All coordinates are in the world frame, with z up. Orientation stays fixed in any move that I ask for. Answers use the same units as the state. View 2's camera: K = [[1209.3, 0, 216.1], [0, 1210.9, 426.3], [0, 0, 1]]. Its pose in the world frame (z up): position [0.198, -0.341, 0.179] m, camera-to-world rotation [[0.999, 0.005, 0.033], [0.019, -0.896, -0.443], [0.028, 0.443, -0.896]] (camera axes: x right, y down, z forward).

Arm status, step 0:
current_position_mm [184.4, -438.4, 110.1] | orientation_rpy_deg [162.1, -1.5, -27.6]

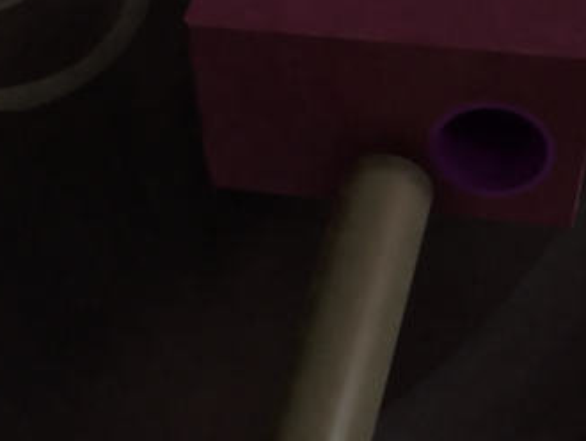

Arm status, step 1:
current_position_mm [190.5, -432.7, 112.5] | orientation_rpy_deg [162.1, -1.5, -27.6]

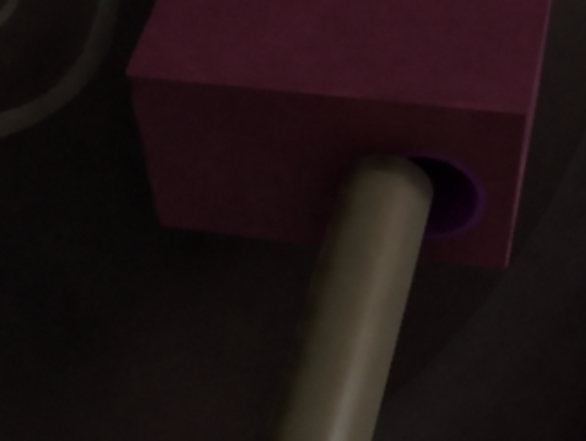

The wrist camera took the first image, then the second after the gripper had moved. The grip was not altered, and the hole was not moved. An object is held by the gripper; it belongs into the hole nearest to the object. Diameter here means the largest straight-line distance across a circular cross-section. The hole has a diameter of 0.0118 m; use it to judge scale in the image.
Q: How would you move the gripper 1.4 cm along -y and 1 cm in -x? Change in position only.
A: [-10.0, -14.0, 0.0]

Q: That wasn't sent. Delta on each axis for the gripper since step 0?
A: [6.1, 5.7, 2.4]
